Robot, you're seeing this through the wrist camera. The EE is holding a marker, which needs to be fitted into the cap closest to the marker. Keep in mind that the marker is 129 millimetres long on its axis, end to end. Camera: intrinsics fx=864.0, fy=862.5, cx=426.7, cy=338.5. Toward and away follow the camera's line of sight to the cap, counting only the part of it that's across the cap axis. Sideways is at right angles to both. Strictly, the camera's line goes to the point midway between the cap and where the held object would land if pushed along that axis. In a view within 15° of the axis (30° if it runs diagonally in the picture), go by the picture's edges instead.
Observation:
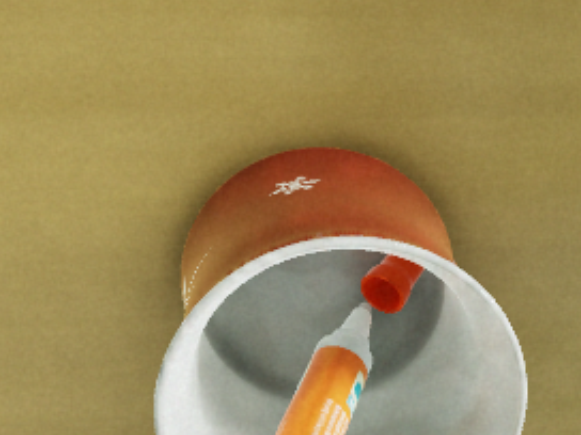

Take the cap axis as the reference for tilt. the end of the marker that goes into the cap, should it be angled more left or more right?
right

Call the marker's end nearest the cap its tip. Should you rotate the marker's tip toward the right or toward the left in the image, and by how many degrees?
Toward the right, 9°

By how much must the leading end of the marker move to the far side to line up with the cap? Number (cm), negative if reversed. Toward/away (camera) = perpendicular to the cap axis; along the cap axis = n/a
-0.3

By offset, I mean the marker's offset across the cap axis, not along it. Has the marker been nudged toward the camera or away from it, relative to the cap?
Away from it

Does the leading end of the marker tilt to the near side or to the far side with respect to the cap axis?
far side

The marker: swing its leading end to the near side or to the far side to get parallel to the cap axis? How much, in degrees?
near side, 12 degrees
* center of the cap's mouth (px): (382, 294)
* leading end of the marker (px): (366, 305)
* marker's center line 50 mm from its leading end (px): (318, 415)
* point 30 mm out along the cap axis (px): (333, 357)
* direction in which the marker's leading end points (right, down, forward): [0.20, -0.61, 0.76]
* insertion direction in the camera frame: [0.43, -0.64, 0.64]
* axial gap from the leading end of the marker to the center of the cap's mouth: 0.5 cm
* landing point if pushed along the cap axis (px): (373, 295)
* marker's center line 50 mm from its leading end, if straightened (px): (279, 418)
